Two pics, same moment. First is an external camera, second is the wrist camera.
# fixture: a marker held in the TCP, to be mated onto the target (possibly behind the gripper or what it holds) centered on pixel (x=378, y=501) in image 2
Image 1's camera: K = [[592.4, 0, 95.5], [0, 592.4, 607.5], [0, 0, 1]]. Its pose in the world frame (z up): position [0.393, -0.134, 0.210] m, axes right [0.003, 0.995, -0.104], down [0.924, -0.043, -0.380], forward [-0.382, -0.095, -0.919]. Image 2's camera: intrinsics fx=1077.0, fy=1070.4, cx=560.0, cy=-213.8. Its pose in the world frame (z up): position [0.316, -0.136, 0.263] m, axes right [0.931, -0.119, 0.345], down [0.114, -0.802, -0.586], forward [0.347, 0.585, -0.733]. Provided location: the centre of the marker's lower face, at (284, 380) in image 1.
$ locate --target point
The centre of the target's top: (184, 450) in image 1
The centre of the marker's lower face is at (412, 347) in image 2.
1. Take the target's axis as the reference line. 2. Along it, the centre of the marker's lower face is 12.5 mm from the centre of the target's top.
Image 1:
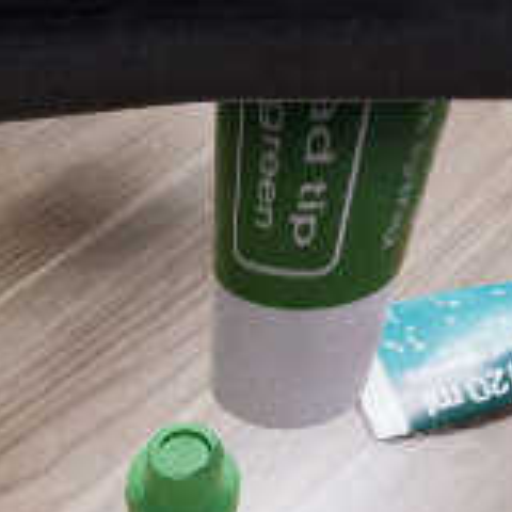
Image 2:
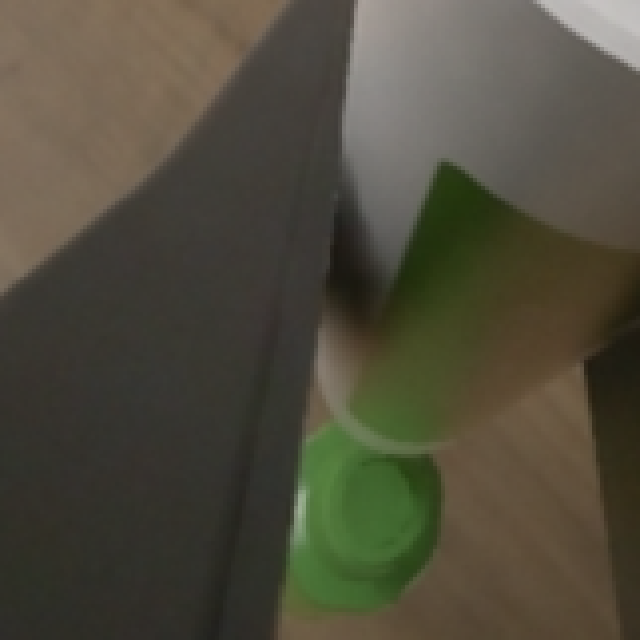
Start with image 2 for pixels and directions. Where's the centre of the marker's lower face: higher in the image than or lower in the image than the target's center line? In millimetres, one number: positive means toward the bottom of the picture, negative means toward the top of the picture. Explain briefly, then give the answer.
Leading end at (412, 347), target at (378, 501)
Gap along the axis ≈ 12.5 mm
Pushed straight on, it lands at (382, 372)
Its miss has a component of 129.6 px toward the top of the picture
Scale that way ≈ 11.89 px/mm
Offset = 129.6 / 11.89 = 10.9 mm
Answer: -10.9
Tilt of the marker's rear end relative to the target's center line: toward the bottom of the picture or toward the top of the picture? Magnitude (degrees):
3° down
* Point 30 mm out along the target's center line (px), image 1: (195, 240)
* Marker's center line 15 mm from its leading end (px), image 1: (306, 243)
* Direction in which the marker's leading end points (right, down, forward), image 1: [0.14, 0.52, 0.85]
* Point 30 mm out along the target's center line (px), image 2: (468, 463)
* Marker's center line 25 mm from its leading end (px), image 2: (443, 295)
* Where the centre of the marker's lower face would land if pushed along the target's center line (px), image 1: (267, 448)
